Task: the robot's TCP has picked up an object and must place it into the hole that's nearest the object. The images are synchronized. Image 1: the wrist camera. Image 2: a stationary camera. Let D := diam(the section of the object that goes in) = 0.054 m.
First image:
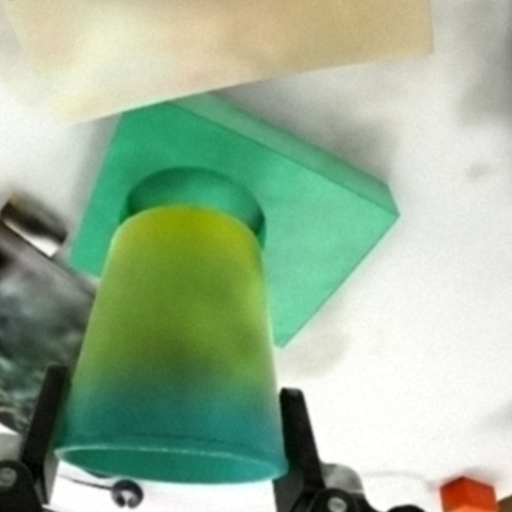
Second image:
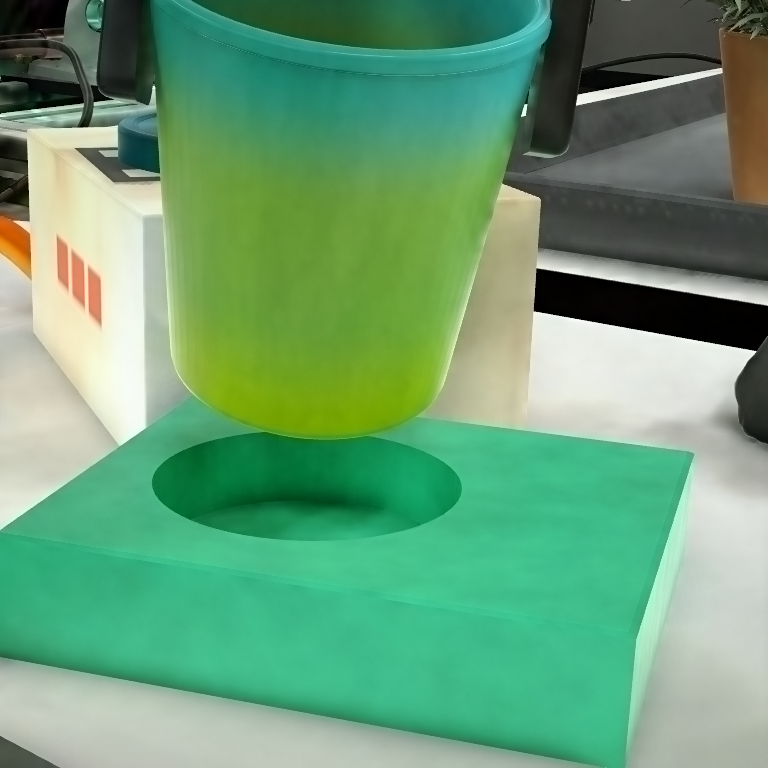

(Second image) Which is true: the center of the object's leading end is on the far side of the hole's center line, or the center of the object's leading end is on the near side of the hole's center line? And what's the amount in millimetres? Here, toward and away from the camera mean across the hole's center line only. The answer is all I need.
7.4 mm to the far side
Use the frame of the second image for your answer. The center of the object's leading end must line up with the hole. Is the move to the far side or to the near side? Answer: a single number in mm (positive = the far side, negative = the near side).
-7.4
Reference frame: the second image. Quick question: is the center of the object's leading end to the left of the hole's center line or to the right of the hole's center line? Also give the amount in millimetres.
0.4 mm left
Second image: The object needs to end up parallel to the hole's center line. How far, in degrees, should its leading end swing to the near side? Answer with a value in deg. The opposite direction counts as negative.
16
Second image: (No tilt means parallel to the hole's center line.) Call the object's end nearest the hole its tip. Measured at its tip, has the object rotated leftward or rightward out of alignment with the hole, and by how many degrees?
Leftward, 4°
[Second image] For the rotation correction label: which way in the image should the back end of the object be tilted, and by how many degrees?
Left, 4°
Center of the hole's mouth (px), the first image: [191, 231]
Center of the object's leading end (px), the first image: [186, 249]
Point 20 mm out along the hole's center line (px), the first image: [185, 264]
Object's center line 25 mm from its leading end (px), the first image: [181, 313]
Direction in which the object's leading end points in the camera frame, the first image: [0.08, -0.85, 0.51]
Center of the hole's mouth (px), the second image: [307, 480]
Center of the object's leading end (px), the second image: [308, 365]
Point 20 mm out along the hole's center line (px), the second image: [310, 378]
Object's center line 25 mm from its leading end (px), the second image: [321, 248]
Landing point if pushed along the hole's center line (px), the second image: [306, 466]
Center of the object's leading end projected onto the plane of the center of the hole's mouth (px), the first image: [192, 215]
